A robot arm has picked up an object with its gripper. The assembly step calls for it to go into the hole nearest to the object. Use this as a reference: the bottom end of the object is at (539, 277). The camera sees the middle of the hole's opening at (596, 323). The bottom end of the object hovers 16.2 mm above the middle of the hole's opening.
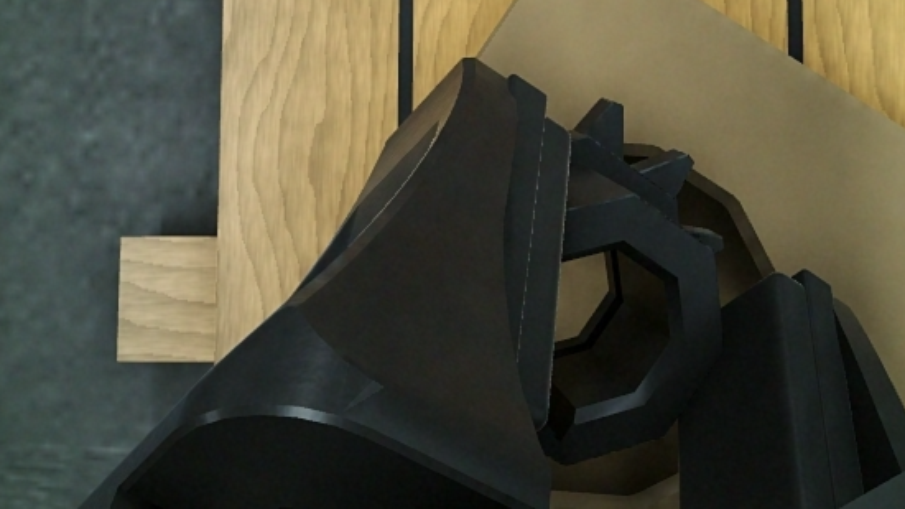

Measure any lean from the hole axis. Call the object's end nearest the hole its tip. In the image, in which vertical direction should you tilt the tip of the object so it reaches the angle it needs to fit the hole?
Down
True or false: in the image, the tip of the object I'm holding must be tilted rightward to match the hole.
True
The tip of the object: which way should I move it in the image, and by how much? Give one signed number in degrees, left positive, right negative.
-20.3°
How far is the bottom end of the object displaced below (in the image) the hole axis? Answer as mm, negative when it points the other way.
-7
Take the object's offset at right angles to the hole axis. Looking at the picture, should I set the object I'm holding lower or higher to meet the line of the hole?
lower
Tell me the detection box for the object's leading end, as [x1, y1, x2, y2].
[354, 93, 709, 449]
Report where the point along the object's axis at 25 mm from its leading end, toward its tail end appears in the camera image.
(597, 331)
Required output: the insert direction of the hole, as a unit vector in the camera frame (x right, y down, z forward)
[0.05, 0.08, 1.00]
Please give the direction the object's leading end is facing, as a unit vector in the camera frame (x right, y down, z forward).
[-0.30, -0.23, 0.93]
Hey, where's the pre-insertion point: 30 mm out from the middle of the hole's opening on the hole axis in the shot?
(599, 327)
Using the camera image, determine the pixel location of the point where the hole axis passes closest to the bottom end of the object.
(597, 325)
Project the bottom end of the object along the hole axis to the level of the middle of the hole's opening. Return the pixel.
(542, 279)
